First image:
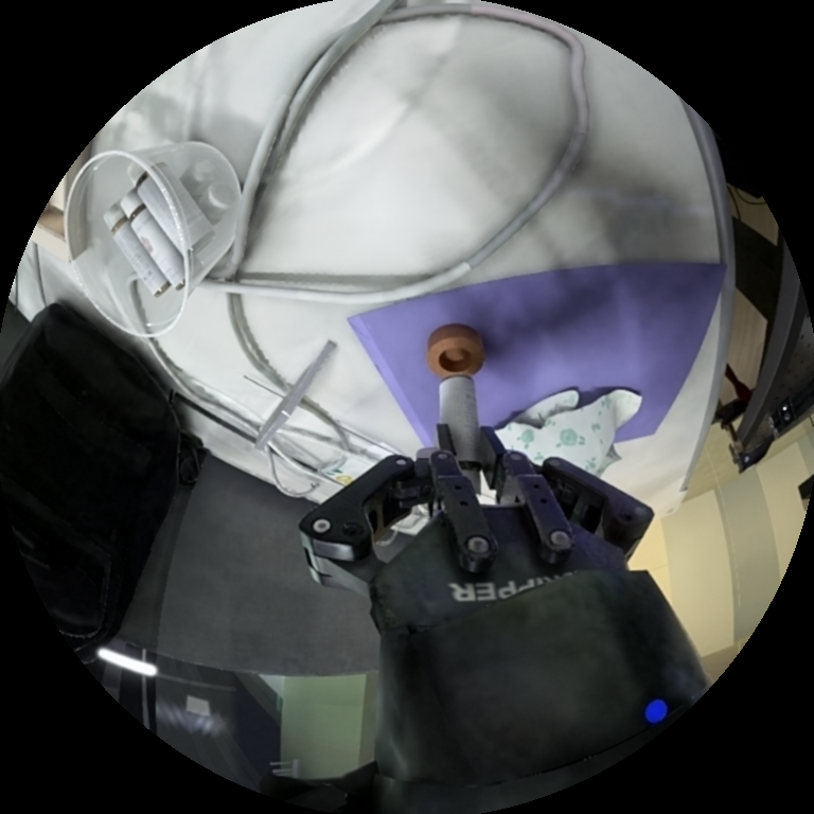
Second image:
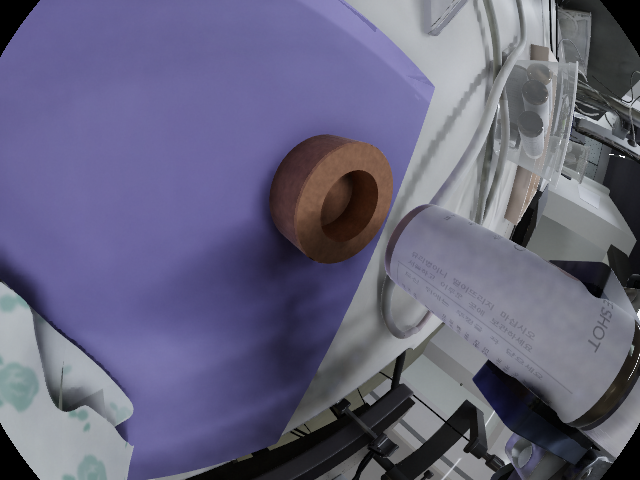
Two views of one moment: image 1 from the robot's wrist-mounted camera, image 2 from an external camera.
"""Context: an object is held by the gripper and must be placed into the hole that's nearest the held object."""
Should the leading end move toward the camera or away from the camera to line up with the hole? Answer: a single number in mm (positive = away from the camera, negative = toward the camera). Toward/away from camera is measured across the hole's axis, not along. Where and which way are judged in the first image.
2.0
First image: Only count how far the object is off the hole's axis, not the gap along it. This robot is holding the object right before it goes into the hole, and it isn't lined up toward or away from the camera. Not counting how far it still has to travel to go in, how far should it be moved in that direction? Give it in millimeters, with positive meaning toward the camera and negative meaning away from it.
-2.0 mm
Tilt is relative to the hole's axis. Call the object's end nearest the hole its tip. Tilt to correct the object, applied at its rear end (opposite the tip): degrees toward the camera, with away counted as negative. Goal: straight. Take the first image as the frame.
9°
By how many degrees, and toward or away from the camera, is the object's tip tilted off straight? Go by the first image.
9 degrees, toward the camera.
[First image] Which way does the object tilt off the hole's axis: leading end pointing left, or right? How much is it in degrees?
left, 1 degree
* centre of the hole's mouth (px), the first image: (455, 360)
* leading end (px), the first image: (457, 382)
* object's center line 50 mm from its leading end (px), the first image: (461, 454)
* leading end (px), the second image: (413, 242)
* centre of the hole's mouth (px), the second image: (351, 207)
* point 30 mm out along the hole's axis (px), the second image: (428, 250)
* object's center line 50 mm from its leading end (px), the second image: (573, 350)
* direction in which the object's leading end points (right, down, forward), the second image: [-0.47, -0.42, 0.78]
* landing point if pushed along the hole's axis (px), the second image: (355, 209)
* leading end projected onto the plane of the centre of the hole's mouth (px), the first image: (455, 358)
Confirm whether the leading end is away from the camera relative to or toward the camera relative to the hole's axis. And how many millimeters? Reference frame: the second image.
away, 2.0 mm
